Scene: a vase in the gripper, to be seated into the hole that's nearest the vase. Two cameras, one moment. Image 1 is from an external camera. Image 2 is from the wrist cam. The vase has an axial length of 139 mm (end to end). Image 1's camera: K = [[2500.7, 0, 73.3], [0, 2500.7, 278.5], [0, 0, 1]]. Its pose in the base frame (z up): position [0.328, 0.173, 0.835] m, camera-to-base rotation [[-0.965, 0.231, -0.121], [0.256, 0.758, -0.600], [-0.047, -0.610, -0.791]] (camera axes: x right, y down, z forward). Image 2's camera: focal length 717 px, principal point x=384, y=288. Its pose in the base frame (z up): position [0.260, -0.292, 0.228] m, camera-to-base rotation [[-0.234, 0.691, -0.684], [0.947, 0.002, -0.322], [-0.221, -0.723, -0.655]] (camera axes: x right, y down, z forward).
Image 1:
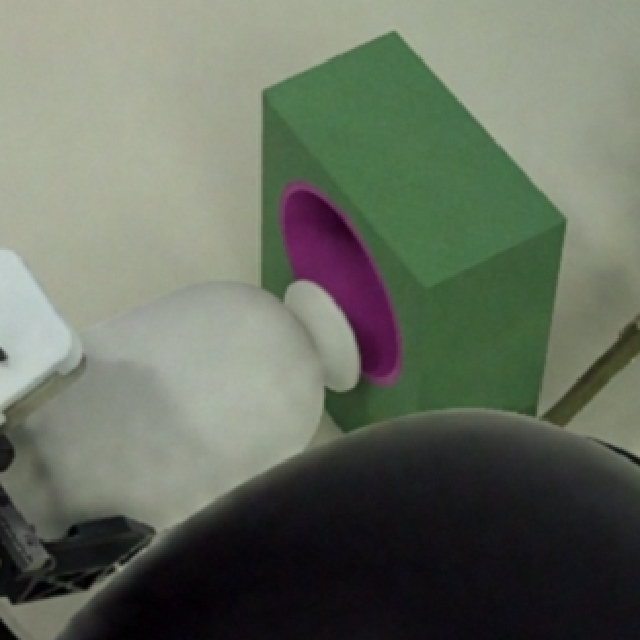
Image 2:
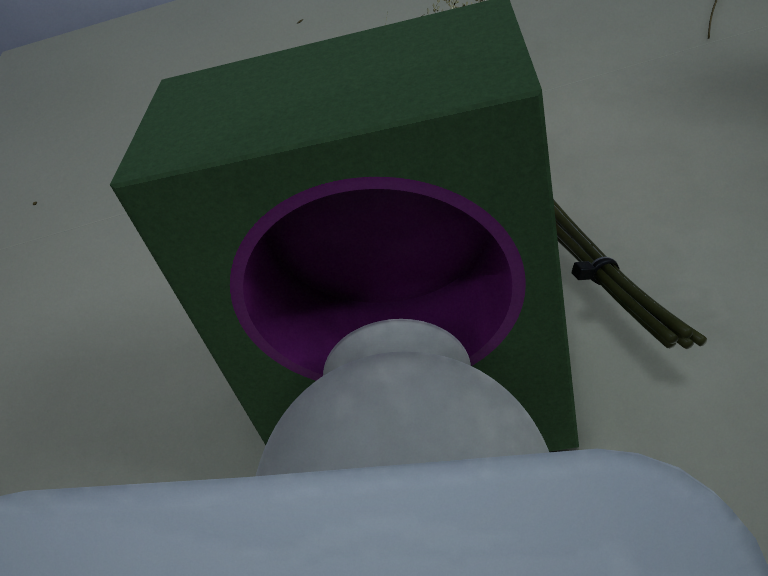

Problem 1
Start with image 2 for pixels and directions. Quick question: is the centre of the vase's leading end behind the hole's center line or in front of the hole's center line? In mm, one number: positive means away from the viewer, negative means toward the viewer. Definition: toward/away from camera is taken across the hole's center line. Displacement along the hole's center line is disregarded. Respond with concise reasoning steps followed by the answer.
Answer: Image 2: leading end at x=397, y=375, hole at x=377, y=298
Image 1: leading end at x=324, y=334, hole at x=339, y=284
Let g be the gap along the axis, d the offset away from image 2's camera, and s the offset to the right in image 2
s ≈ 5.5 mm
In image 2 it looks 24.0 mm out along the axis: 0.68 g + 0.73 d - 0.01 s = 24.0
In image 1 it looks 13.4 mm out along the axis: 0.94 g + 0.33 d - 0.12 s = 13.4
Solving: g = 5.0 mm, d = 28.3 mm
=> +28.3
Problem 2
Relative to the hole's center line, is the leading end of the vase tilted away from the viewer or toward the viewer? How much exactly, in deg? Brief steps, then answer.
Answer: If it were straight, the vase would be seen about 49° from end-on
It's seen about 43° from end-on
Its rear end leans 49 - 43 = 6° toward the viewer, so its leading end points away from the viewer
=> away, 6 degrees
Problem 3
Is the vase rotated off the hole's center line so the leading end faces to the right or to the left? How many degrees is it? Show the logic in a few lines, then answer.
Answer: Leading end at x=397, y=375
30 mm back along its center line: x=401, y=450
If it were straight, that would be at x=399, y=457
The difference has a component of 2.4 px to the right
At about 3.59 px/mm, that's 2.4 / 3.59 = 0.7 mm
Its rear end leans asin(0.7 / 30) = 1° that way, so its leading end points to the left
=> left, 1 degree
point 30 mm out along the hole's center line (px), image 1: x=270, y=317
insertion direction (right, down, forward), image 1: [0.87, -0.41, 0.26]
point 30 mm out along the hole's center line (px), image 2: x=377, y=377
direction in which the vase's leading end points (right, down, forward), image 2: [-0.03, -0.59, 0.81]
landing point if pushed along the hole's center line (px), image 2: x=396, y=363
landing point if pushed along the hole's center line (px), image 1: x=335, y=329
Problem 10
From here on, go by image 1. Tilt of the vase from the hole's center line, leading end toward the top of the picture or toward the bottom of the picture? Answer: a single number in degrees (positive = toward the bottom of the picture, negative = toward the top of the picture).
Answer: +1
